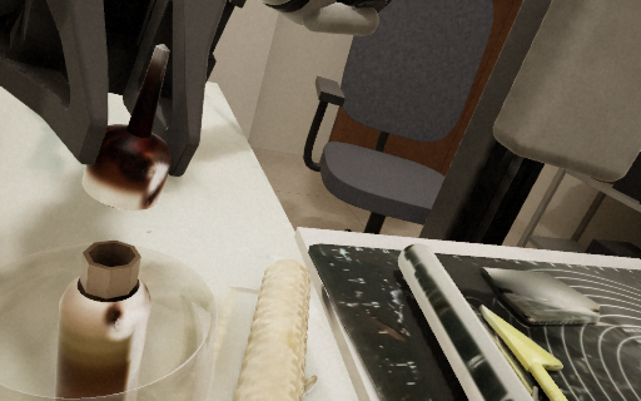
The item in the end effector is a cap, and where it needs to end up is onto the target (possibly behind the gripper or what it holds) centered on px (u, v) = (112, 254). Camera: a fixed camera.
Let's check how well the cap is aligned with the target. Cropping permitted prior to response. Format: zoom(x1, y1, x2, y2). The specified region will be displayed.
zoom(0, 0, 370, 370)
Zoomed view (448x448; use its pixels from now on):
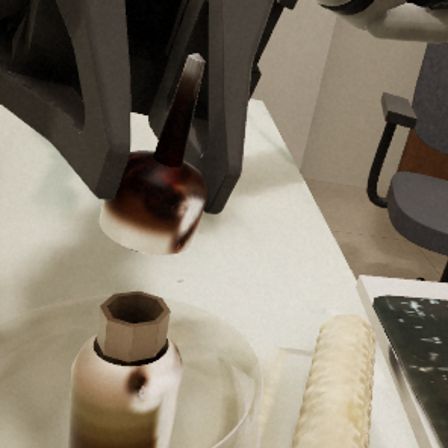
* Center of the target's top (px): (136, 308)
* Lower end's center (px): (147, 233)
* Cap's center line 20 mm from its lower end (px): (169, 156)
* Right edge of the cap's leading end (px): (192, 243)
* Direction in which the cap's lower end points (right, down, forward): [-0.41, 0.83, 0.38]
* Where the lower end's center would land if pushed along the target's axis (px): (137, 308)
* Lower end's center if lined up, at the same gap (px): (145, 233)

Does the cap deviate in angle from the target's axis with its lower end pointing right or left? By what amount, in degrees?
6.9 deg left

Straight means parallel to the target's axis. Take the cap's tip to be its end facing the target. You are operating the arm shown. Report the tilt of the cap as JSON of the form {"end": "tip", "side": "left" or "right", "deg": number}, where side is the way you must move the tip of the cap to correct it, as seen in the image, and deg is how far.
{"end": "tip", "side": "right", "deg": 6.9}

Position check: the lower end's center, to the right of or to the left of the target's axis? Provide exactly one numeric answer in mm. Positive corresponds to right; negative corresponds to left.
0.3

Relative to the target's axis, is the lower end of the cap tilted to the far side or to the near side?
Far side

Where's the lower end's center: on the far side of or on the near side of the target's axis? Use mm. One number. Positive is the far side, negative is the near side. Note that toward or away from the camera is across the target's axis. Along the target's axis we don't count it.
0.2
